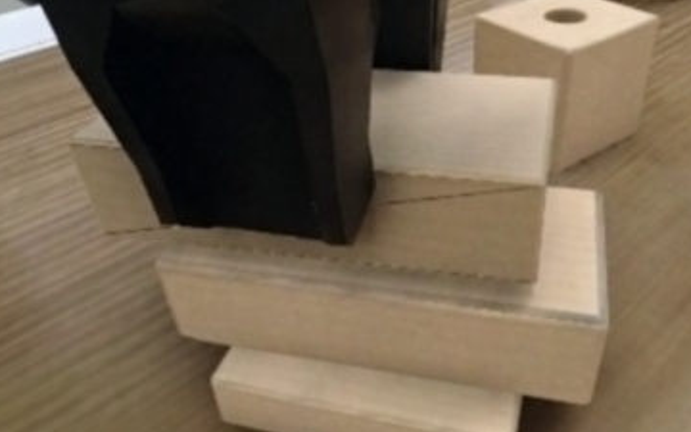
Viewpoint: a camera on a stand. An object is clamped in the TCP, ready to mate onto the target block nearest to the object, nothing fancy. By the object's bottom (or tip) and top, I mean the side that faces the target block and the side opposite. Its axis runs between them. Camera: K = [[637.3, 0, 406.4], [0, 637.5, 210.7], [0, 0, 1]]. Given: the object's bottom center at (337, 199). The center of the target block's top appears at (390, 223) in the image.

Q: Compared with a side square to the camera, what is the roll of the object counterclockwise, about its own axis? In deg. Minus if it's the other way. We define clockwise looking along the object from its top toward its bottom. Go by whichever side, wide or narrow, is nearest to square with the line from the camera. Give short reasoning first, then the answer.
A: Across its bottom, its midline runs from (156, 182) to (543, 219)
Square to the camera, that would run from (128, 226) to (532, 174)
So it's rolled about 23° clockwise
Answer: -23

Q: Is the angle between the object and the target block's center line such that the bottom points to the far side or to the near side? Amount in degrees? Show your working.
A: If it were straight, the object would be seen about 55° from end-on
It's seen about 56° from end-on
Its top leans 56 - 55 = 1° to the far side, so its bottom points to the near side
Answer: 1° to the near side

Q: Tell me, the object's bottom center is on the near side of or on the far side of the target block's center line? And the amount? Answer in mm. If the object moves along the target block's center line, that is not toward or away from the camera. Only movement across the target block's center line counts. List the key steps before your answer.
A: Bottom at (337, 199), target block at (390, 223)
Gap along the axis ≈ 1.2 mm
Pushed straight on, it lands at (337, 206)
Its miss has a component of 21.8 px to the far side
Scale that way ≈ 4.01 px/mm
Offset = 21.8 / 4.01 = 5.4 mm
Answer: 5.4 mm to the far side

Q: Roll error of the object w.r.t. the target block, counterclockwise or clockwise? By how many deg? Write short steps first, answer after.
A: Across its bottom, its midline runs from (156, 182) to (543, 219)
Matched to the target block, that would run from (156, 182) to (543, 218)
So it's rolled about 0°
Answer: 0°

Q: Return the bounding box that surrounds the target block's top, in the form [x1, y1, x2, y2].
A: [148, 153, 611, 326]

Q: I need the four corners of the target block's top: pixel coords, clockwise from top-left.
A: (240, 153), (605, 186), (611, 326), (148, 264)

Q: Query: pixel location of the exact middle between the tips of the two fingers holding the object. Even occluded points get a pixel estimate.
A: (334, 154)

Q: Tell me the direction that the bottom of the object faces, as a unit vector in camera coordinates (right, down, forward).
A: [0.05, 0.81, 0.58]

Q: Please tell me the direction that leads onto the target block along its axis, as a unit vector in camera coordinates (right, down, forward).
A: [0.04, 0.80, 0.59]
